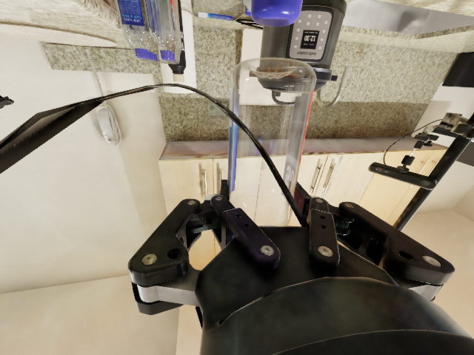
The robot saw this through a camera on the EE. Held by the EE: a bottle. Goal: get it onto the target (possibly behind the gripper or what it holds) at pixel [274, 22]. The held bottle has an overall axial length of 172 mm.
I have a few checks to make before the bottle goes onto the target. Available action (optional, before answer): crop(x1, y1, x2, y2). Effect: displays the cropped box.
crop(170, 0, 380, 210)
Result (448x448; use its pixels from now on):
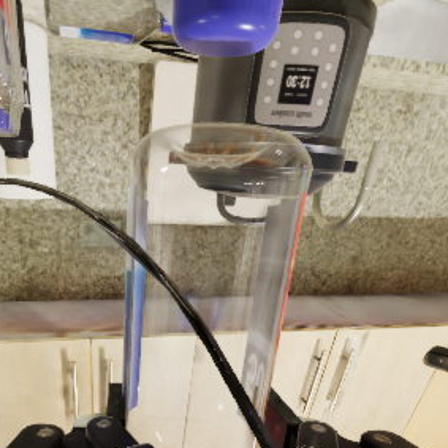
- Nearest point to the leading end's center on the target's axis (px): (211, 138)
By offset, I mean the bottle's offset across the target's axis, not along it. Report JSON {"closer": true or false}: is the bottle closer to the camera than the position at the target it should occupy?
{"closer": false}
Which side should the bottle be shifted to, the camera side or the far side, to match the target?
The camera side, 13 mm.
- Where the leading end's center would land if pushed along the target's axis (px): (227, 59)
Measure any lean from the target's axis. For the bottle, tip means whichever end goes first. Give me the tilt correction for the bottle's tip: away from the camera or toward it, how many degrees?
Toward the camera, 10°
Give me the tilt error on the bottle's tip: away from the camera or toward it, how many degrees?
Away from the camera, 10°
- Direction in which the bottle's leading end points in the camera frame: [0.05, -0.94, -0.35]
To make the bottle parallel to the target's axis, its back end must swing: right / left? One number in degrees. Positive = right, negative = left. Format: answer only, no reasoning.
-1
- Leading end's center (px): (217, 141)
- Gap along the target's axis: 23 mm
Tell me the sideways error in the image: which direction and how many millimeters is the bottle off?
Right, 2 mm
